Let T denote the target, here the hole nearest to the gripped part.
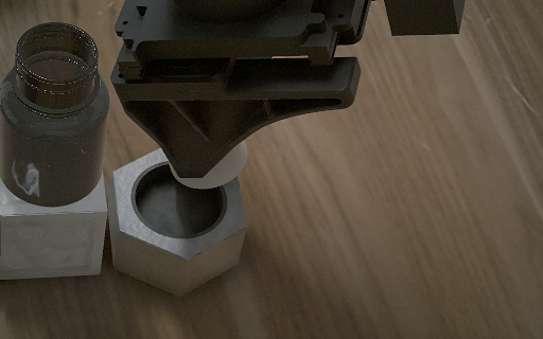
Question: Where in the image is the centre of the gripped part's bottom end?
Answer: [209, 159]

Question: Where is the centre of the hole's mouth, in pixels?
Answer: [179, 198]

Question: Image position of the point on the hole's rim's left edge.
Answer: [135, 190]

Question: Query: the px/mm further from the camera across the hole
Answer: 1.7

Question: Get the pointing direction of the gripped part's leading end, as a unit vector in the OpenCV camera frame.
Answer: [0.16, 0.66, 0.74]

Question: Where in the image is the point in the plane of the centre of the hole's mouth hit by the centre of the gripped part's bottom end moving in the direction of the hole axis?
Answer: [206, 169]

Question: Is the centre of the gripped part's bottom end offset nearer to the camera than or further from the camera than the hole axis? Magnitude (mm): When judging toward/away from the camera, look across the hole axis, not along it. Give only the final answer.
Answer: further, 20.4 mm

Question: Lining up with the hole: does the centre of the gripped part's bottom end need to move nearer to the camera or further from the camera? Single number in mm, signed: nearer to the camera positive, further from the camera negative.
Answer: 20.4

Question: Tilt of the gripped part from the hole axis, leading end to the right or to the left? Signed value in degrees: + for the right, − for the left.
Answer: 19

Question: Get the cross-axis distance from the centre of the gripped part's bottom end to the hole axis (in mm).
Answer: 22.8 mm
